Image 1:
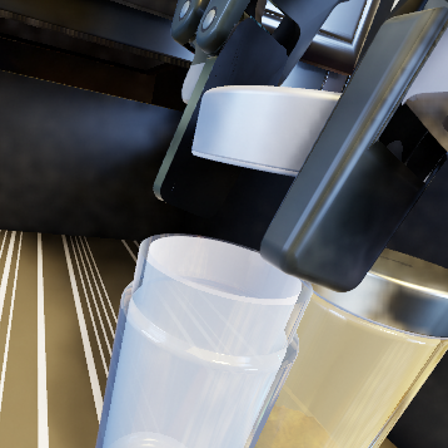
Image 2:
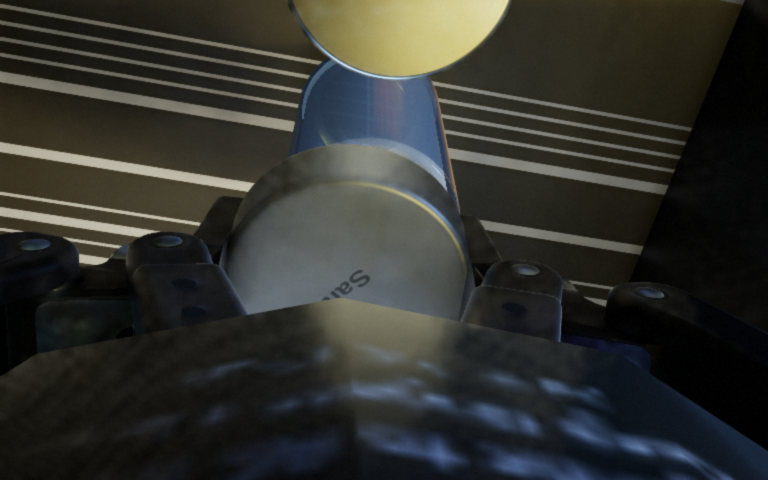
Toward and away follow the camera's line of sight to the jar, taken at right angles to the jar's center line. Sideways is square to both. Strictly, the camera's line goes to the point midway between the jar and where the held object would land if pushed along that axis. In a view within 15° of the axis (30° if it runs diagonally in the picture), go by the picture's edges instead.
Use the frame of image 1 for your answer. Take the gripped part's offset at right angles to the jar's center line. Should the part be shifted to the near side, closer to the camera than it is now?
Yes

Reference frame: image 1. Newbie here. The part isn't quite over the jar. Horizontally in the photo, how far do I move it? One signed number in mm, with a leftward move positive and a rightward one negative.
+7 mm

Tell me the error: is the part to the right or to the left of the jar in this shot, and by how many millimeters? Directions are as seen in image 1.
To the right, 7 millimeters

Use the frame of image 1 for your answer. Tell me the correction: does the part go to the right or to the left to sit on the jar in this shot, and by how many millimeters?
To the left, 7 millimeters
